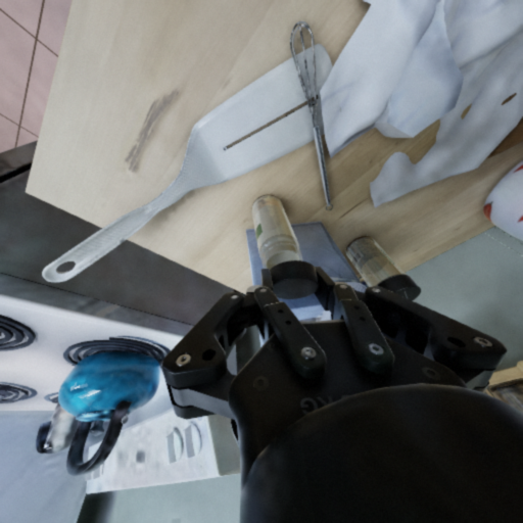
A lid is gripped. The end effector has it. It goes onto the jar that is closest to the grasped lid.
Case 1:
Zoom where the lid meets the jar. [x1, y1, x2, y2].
[240, 200, 350, 310]
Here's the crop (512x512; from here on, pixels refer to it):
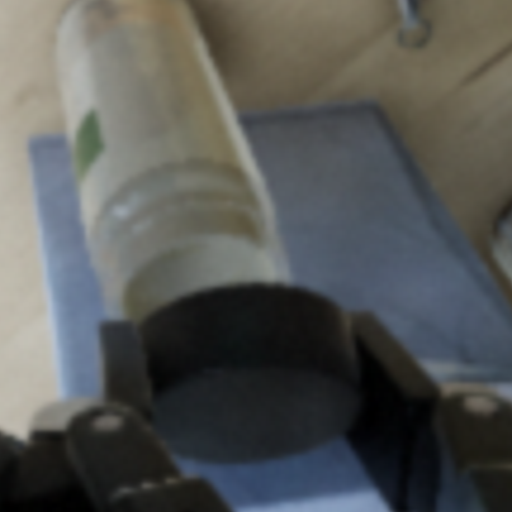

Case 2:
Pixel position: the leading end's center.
(238, 343)

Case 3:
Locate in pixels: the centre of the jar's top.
(201, 303)

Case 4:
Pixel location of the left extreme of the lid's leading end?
(131, 360)

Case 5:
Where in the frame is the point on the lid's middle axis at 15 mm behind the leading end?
(247, 416)

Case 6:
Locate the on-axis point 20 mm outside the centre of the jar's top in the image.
(224, 381)

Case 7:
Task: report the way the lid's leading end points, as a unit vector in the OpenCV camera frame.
[-0.02, -0.83, 0.56]

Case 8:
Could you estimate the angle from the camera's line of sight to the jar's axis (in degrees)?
48°

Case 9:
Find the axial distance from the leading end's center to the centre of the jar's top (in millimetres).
11.6 mm

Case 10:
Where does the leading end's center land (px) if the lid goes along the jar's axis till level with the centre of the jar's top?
(224, 300)

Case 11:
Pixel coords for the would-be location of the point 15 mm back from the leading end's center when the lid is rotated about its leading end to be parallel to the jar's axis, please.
(259, 407)

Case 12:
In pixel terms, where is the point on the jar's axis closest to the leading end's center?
(214, 347)

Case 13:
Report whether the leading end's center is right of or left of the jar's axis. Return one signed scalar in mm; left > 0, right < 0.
-4.5

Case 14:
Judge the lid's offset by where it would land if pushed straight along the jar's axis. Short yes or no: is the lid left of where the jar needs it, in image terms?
No

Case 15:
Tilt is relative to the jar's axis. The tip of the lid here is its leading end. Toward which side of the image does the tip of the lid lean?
Right

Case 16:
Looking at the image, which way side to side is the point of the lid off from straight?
Right

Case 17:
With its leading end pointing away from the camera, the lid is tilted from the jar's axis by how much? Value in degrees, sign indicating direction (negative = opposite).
-9
